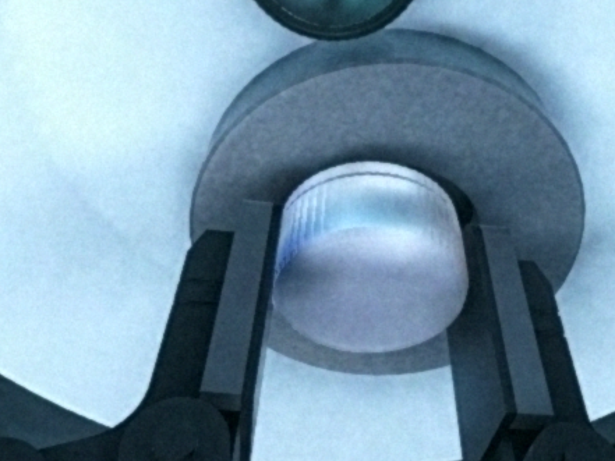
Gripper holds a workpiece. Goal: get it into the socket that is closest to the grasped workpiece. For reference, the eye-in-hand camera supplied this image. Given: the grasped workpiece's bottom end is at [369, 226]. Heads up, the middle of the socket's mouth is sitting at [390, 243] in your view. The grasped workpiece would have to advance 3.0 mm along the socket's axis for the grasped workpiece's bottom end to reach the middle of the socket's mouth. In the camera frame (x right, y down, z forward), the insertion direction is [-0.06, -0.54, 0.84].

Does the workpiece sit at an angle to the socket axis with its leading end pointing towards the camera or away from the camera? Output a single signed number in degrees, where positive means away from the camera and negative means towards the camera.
-10
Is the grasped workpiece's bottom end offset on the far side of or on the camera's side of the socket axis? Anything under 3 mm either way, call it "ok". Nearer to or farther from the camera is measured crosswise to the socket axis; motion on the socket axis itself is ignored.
camera's side
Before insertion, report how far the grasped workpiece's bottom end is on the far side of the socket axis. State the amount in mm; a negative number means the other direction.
-6.6
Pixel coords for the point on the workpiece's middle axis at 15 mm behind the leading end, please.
[369, 291]
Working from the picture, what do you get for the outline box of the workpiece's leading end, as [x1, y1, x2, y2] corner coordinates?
[281, 160, 457, 281]
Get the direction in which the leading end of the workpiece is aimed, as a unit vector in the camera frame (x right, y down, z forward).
[-0.03, -0.67, 0.74]
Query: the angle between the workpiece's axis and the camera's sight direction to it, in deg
46°
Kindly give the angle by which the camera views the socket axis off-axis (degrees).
38°
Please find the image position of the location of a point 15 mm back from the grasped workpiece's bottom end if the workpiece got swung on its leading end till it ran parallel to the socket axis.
[372, 280]
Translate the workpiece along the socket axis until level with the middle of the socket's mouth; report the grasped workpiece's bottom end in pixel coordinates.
[369, 217]
